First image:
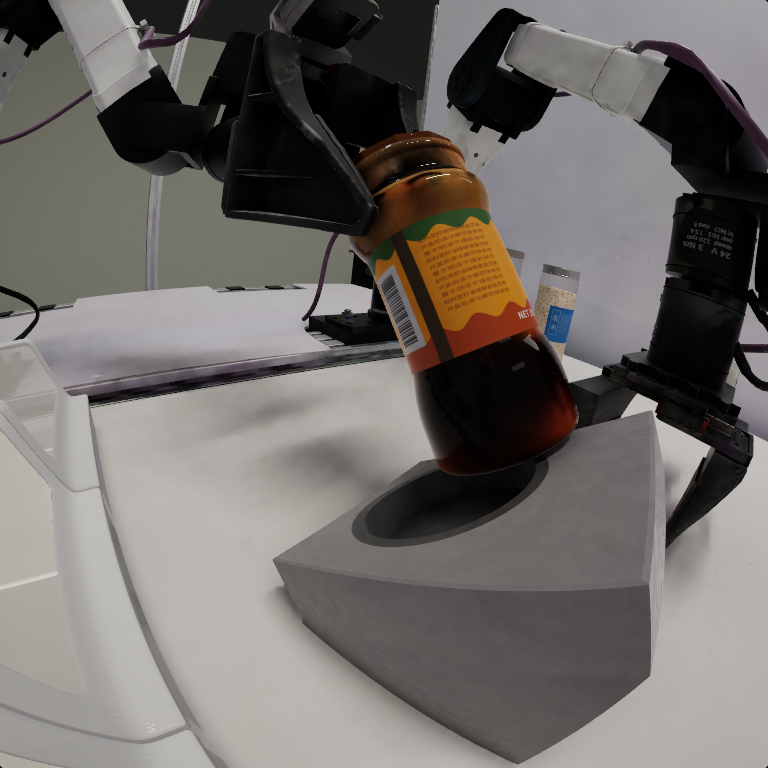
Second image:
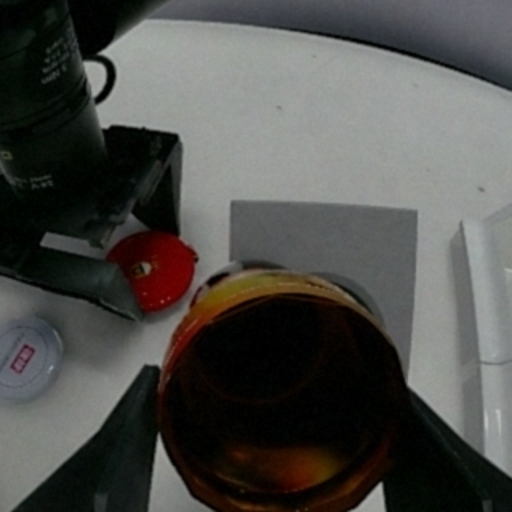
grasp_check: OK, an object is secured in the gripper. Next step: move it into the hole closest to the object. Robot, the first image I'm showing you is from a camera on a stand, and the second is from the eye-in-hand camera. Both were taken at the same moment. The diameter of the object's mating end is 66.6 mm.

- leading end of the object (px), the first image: (510, 446)
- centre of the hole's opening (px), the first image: (448, 491)
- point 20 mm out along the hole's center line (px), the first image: (430, 444)
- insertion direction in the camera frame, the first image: [0.35, 0.94, 0.00]
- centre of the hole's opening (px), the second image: (318, 344)
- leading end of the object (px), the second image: (251, 321)
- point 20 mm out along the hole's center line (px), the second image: (327, 353)
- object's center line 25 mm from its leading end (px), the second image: (255, 330)
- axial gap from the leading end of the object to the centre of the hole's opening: 0.18 cm
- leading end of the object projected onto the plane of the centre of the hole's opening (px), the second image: (251, 321)
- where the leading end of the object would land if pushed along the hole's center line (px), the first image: (511, 450)
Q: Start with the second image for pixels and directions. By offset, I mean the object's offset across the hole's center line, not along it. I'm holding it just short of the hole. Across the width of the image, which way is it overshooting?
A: To the left.
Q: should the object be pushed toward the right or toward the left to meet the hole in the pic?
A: toward the right
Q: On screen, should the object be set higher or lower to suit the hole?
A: lower
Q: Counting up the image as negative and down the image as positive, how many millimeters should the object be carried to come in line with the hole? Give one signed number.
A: +13.2 mm
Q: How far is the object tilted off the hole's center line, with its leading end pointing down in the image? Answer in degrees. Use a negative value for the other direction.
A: -1
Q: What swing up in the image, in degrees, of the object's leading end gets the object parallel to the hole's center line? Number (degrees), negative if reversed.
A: -1
